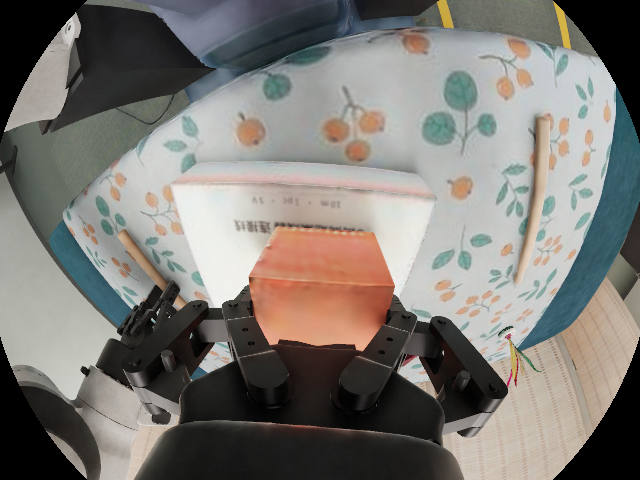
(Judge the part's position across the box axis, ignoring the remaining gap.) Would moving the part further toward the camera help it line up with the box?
No

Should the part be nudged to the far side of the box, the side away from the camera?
Yes

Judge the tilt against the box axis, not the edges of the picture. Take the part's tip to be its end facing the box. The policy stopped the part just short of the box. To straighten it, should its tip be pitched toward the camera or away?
Its tip should be pitched toward the camera.

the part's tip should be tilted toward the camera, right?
yes

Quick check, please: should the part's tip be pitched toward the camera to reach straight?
Yes

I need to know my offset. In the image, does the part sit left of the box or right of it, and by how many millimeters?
Right of it, 21.2 mm

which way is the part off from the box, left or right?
right
